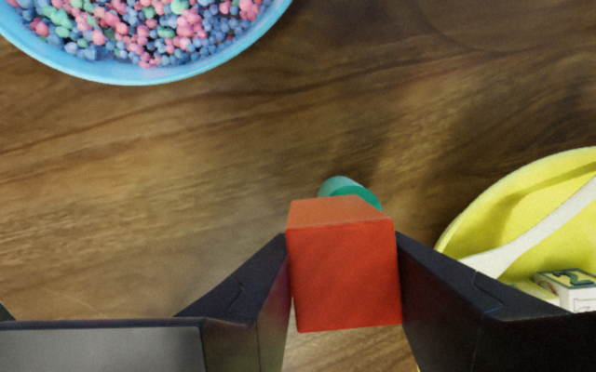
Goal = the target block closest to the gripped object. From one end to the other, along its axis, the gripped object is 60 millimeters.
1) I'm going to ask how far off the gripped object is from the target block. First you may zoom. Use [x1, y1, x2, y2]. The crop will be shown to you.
[210, 150, 420, 360]
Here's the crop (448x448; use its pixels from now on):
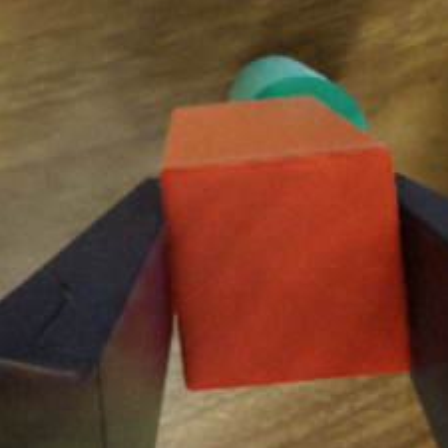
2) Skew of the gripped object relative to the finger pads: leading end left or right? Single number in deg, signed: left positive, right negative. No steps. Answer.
0
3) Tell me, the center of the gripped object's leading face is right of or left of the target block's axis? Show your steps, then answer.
Leading end at (251, 170), target block at (302, 138)
Gap along the axis ≈ 12.8 mm
Pushed straight on, it lands at (246, 158)
Its miss has a component of 56.2 px left
Scale that way ≈ 4.49 px/mm
Offset = 56.2 / 4.49 = 12.5 mm
Answer: Left
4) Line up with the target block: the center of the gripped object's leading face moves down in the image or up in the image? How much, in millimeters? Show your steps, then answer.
Leading end at (251, 170), target block at (302, 138)
Gap along the axis ≈ 12.8 mm
Pushed straight on, it lands at (246, 158)
Its miss has a component of 20.0 px down in the image
Scale that way ≈ 4.42 px/mm
Offset = 20.0 / 4.42 = 4.5 mm
Answer: 4.5 mm up
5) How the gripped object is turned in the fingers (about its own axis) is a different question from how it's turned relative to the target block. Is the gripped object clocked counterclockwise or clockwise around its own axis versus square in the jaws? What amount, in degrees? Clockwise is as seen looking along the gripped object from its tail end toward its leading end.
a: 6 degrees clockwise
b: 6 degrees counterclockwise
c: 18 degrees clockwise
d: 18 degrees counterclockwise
b
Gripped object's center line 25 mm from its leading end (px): (262, 200)
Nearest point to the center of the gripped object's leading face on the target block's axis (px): (312, 148)
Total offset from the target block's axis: 13.3 mm
